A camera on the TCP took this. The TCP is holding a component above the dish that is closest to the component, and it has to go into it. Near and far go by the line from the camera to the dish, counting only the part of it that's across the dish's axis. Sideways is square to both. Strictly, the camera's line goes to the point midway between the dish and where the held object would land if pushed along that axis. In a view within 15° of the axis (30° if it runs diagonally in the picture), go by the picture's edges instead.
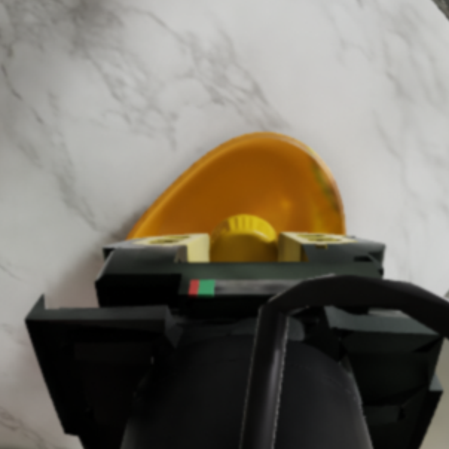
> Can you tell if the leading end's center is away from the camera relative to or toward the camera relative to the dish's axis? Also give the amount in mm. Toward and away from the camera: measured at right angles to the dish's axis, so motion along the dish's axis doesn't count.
toward, 8.0 mm
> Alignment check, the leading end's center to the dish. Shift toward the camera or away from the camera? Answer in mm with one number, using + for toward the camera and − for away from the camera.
-8.0
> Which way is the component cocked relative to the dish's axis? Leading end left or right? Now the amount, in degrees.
right, 13.8 deg
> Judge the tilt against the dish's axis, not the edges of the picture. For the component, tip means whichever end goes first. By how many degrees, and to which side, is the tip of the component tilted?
13.8° to the right
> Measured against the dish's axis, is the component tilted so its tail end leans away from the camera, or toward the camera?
away
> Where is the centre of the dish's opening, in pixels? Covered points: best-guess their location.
(242, 255)
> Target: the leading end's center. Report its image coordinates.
(243, 243)
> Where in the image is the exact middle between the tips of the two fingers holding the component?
(243, 241)
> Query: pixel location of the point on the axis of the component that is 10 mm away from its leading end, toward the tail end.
(243, 257)
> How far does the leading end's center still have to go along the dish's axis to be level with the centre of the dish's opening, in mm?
6.0 mm
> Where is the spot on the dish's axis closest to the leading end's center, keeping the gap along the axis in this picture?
(245, 260)
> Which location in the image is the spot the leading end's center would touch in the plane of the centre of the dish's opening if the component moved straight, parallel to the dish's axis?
(241, 238)
